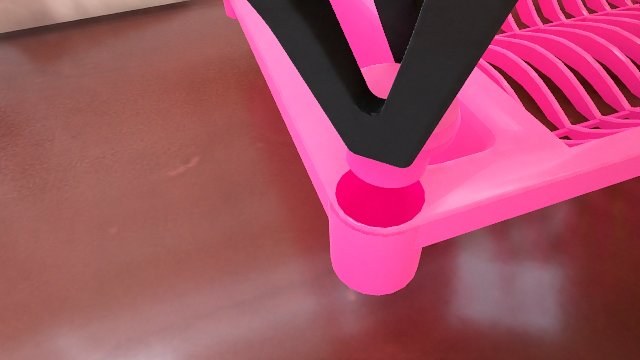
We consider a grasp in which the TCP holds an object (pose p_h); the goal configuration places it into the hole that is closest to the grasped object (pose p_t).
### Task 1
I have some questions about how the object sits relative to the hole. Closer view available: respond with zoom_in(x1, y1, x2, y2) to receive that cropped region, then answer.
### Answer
zoom_in(300, 120, 470, 290)
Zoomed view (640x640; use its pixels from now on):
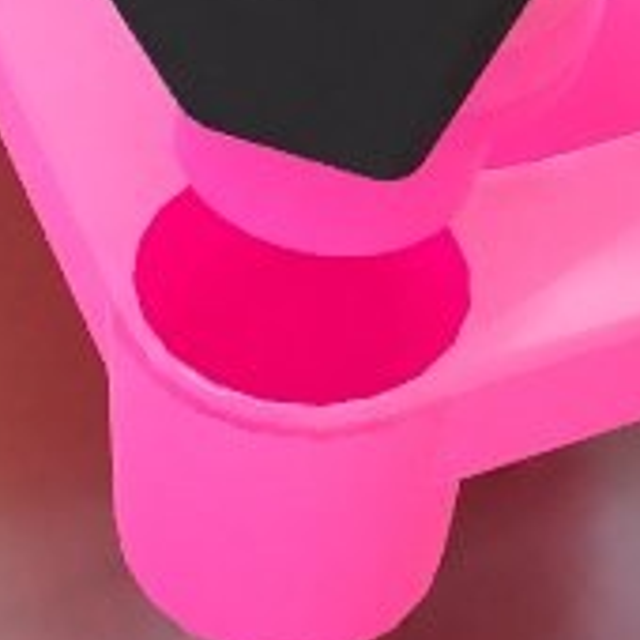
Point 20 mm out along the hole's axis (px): (319, 60)
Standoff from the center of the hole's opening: 7.2 mm
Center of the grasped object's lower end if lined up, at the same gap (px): (306, 203)
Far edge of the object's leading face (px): (334, 33)
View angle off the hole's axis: 42.1°
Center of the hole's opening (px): (300, 273)
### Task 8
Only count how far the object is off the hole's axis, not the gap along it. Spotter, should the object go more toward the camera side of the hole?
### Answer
Yes
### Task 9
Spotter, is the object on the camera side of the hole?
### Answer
No
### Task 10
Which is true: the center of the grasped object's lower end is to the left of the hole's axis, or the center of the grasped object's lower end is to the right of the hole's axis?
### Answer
Right
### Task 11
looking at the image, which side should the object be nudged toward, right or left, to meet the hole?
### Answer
left
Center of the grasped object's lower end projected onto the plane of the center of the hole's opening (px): (317, 207)
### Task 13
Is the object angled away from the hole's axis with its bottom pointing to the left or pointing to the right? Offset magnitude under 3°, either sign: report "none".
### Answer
Left
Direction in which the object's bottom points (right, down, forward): [-0.03, 0.65, 0.76]
